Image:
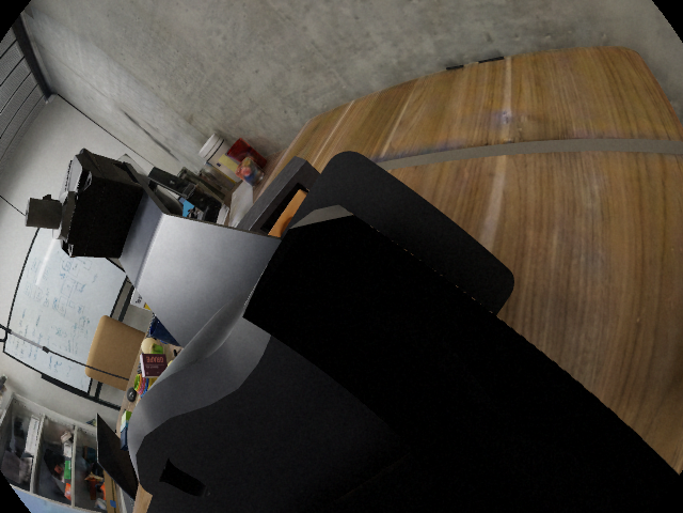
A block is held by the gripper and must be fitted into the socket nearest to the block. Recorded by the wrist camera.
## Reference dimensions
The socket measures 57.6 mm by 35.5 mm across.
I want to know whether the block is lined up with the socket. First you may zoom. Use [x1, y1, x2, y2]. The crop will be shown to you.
[220, 110, 370, 260]
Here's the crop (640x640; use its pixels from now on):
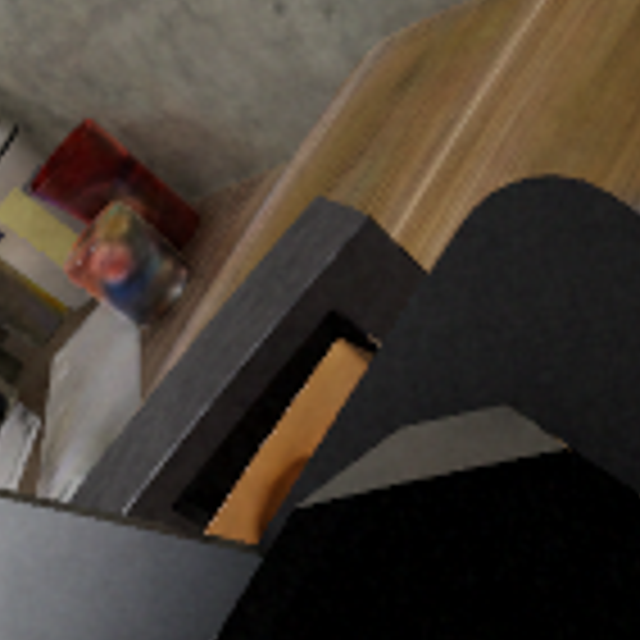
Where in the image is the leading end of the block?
(325, 466)
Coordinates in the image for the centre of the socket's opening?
(310, 448)
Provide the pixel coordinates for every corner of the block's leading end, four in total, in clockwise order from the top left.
(342, 328), (450, 398), (310, 592), (198, 537)
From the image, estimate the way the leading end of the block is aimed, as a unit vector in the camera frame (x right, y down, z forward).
[-0.44, -0.52, 0.73]
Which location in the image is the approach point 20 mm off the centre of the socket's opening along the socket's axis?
(342, 479)
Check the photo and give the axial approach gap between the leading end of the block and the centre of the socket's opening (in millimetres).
18.3
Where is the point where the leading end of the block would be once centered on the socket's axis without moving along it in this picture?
(339, 476)
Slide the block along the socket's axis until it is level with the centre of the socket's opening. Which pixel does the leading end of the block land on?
(297, 439)
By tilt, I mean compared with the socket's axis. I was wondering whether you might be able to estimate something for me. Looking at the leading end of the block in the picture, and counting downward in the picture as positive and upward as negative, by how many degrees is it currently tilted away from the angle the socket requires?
-5°
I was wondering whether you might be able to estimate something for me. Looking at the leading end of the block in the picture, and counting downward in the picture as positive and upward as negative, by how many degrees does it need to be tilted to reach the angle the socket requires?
+5°
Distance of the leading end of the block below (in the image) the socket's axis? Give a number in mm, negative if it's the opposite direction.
-2.8
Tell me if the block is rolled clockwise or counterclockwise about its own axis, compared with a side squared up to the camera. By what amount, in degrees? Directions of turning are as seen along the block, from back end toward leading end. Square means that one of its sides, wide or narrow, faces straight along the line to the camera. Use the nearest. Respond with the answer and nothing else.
21° counterclockwise
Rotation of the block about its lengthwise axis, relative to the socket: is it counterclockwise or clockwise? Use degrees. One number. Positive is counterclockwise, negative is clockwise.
8
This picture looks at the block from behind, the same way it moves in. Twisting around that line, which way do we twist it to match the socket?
Clockwise.
